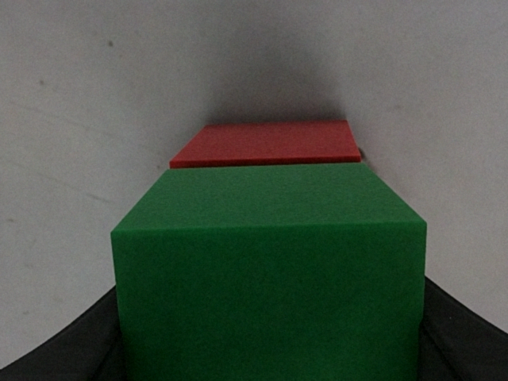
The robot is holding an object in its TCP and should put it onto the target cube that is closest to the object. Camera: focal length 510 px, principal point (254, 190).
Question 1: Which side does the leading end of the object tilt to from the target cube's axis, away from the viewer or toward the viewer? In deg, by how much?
away, 5 deg
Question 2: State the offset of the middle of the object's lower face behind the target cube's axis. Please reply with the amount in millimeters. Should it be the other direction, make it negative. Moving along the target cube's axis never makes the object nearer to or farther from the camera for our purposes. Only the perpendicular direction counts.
0.5
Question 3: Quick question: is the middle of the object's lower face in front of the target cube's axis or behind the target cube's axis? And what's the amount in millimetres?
behind, 0.5 mm
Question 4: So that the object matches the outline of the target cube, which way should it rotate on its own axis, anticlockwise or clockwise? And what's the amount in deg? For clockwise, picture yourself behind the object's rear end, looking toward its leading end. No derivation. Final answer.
anticlockwise, 1 deg
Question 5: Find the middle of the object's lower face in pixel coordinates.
(267, 258)
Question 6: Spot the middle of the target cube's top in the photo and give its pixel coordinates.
(267, 247)
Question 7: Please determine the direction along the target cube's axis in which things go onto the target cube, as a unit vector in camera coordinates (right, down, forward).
[0.10, -0.32, 0.94]
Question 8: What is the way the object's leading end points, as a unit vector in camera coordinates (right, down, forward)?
[0.01, -0.24, 0.97]
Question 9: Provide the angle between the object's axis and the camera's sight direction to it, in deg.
21 deg
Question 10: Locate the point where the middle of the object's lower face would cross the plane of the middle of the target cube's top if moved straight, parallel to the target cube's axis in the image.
(269, 249)
